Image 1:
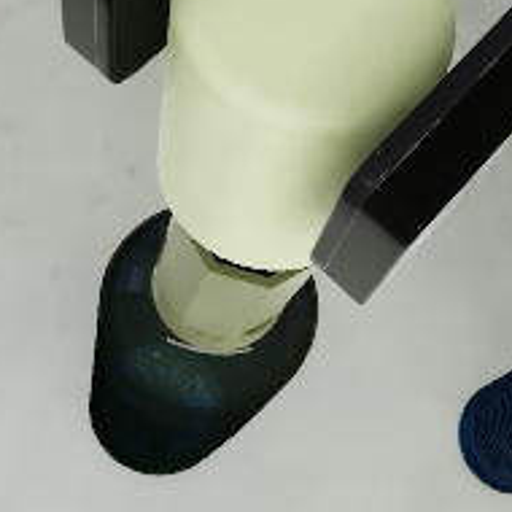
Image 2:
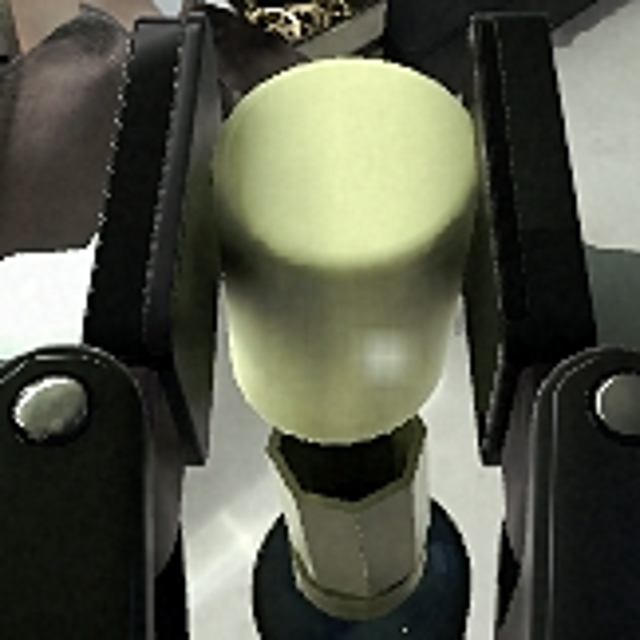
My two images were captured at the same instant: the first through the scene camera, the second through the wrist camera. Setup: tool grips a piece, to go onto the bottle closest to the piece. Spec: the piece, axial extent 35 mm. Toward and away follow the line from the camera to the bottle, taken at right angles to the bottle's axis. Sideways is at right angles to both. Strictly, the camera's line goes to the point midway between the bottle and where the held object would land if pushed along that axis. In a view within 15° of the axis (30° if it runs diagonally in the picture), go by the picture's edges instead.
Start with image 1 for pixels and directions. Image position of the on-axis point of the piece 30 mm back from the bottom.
[320, 30]
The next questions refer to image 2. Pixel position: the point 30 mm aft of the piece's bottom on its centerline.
[339, 190]
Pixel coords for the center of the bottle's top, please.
[347, 439]
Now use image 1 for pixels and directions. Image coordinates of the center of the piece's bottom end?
[269, 170]
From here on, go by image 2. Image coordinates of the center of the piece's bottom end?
[340, 349]
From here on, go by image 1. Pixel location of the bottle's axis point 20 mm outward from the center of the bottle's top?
[290, 151]
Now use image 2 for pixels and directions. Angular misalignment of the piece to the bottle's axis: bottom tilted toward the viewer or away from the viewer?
away
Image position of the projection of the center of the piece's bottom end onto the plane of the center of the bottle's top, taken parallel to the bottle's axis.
[350, 421]
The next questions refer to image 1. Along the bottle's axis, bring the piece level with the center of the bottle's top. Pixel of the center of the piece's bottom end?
[242, 219]
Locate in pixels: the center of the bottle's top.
[257, 208]
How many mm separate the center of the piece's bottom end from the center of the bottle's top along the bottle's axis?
17.8 mm
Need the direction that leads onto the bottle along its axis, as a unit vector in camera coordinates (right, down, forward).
[0.02, 0.26, 0.97]
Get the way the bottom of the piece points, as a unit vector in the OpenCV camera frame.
[0.05, 0.33, 0.94]
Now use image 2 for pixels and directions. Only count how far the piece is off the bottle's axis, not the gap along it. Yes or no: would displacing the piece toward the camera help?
Yes
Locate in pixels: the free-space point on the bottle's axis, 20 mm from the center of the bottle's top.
[335, 359]
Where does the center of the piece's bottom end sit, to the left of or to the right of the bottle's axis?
right
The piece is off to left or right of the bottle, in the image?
Right
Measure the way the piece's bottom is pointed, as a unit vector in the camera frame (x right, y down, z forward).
[-0.02, 0.52, 0.85]
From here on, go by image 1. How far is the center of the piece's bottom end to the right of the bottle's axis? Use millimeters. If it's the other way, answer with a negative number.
-1.0
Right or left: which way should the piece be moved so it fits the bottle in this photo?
right
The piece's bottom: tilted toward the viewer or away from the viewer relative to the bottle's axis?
toward
